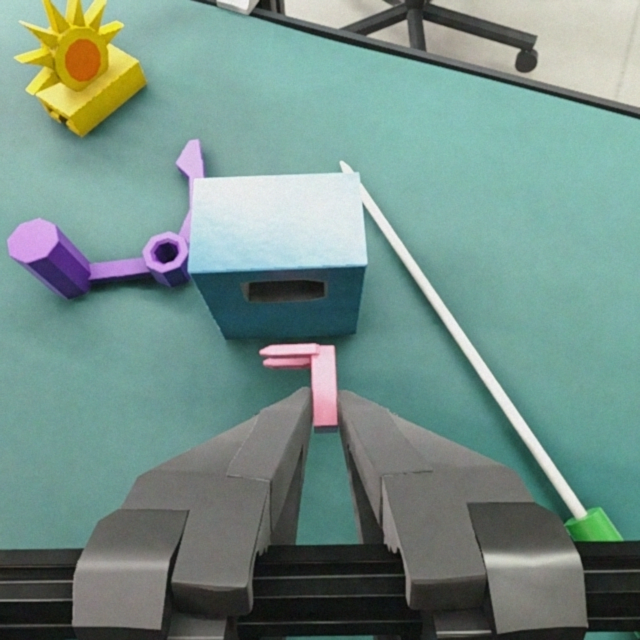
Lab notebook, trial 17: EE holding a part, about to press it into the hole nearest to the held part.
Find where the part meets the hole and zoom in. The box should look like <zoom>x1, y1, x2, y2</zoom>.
<zoom>210, 230, 390, 410</zoom>
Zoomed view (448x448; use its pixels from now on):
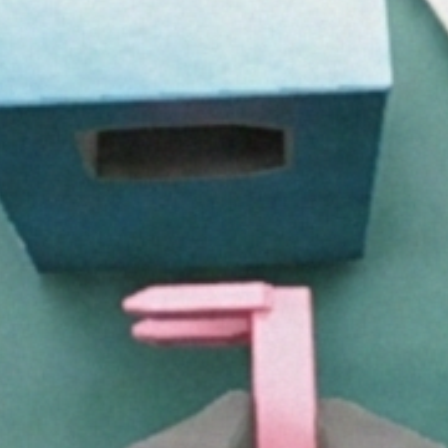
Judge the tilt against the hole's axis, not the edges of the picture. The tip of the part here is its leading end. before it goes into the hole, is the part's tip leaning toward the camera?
no
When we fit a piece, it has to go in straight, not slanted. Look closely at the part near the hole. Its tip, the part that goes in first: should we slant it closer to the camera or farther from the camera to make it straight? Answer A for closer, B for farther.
A
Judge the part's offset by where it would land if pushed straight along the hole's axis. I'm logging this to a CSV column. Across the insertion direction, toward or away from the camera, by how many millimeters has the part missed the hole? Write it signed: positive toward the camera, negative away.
-9
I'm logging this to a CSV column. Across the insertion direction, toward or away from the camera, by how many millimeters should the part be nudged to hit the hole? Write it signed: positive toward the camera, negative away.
9
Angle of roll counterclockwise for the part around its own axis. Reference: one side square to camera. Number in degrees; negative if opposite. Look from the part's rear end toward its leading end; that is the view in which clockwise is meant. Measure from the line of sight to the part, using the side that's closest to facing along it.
2
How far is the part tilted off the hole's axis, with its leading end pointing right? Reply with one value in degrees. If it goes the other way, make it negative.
0
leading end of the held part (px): (218, 305)
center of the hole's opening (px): (187, 152)
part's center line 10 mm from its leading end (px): (219, 372)
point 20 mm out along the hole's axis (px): (189, 288)
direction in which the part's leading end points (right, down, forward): [-0.04, -0.89, 0.45]
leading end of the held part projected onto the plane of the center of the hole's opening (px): (215, 181)
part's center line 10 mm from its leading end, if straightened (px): (220, 374)
